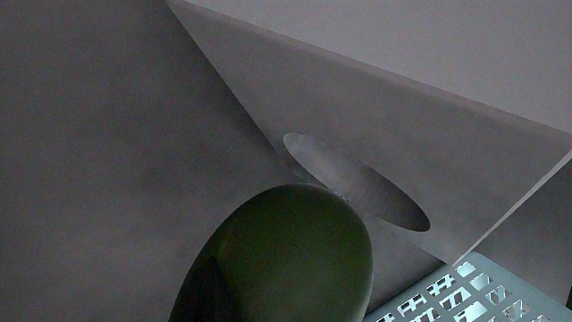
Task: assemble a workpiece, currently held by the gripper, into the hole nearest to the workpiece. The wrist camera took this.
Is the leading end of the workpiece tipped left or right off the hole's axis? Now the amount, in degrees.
0°
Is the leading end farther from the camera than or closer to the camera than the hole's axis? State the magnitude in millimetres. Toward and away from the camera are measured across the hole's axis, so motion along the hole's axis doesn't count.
farther, 7 mm
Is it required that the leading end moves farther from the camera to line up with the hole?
no
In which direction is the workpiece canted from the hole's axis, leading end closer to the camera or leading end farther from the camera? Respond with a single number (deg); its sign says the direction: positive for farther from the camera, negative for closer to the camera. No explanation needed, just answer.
-5
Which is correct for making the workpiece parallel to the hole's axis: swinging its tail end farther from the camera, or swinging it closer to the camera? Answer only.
closer
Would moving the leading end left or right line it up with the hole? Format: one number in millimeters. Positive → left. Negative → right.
-2
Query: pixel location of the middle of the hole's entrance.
(350, 184)
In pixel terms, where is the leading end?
(338, 195)
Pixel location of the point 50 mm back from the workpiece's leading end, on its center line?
(266, 303)
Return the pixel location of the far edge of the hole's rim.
(341, 196)
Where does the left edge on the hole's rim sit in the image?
(283, 140)
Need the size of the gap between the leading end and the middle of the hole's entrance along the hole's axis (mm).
5 mm
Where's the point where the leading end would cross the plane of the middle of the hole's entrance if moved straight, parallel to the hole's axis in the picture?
(344, 185)
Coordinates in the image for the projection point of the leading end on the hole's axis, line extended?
(343, 194)
